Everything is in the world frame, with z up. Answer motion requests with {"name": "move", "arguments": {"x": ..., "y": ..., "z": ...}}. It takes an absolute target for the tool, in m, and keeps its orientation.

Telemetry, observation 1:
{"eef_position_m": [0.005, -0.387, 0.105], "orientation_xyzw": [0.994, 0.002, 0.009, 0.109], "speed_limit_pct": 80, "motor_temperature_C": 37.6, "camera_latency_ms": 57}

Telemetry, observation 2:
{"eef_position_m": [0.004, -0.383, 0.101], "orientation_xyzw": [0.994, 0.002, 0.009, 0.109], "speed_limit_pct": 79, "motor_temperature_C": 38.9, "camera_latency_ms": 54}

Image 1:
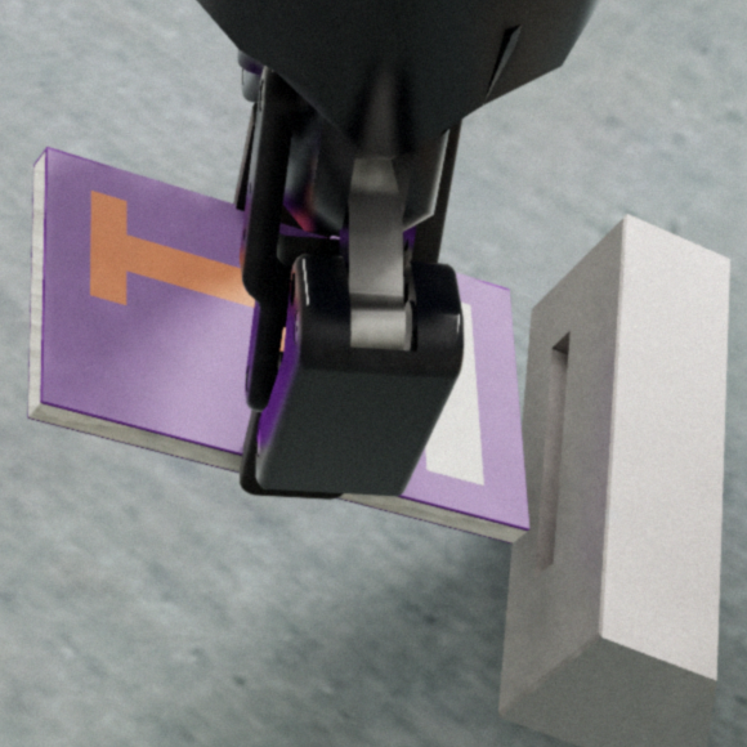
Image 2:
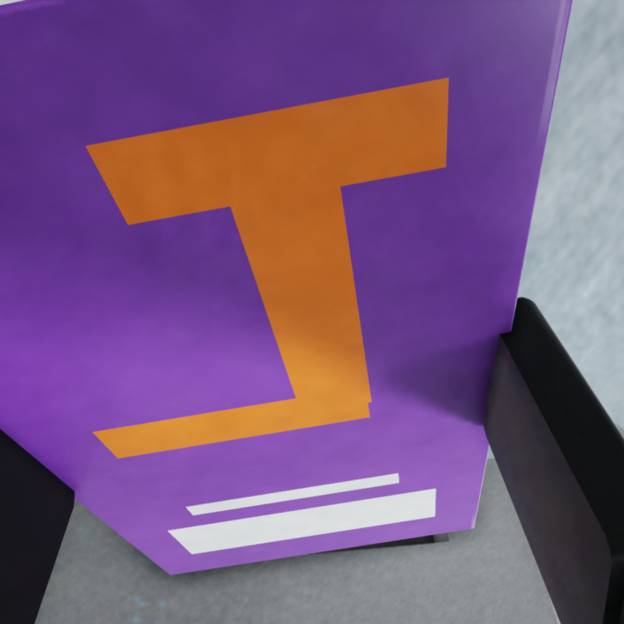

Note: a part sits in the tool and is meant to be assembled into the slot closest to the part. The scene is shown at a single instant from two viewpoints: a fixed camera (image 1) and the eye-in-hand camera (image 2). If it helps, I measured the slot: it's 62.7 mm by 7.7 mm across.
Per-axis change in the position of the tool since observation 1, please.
[-0.001, 0.004, -0.004]
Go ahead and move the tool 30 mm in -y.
{"name": "move", "arguments": {"x": 0.004, "y": -0.413, "z": 0.101}}
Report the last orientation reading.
[0.994, 0.002, 0.009, 0.109]
